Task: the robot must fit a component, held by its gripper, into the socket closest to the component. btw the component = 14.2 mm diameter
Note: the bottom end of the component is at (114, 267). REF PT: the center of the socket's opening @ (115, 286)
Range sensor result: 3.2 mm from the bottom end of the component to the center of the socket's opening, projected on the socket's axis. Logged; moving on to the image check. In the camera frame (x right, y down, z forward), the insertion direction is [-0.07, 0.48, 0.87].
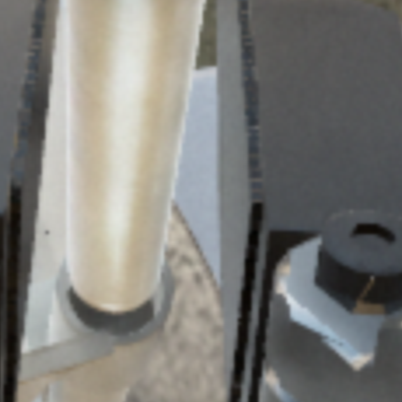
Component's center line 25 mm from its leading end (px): (118, 216)
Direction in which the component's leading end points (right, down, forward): [-0.01, 0.47, 0.88]
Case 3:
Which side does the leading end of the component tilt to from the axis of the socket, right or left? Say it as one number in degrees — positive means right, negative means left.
3
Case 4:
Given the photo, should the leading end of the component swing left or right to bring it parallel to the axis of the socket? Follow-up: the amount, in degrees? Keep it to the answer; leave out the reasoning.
3 degrees left
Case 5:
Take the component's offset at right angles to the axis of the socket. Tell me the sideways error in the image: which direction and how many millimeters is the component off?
Left, 0.9 mm
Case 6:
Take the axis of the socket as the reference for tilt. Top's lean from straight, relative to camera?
2° toward the camera.
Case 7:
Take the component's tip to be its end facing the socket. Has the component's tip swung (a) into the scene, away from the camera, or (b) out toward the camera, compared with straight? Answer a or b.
a
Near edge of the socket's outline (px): (103, 333)
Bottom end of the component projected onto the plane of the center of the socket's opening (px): (113, 273)
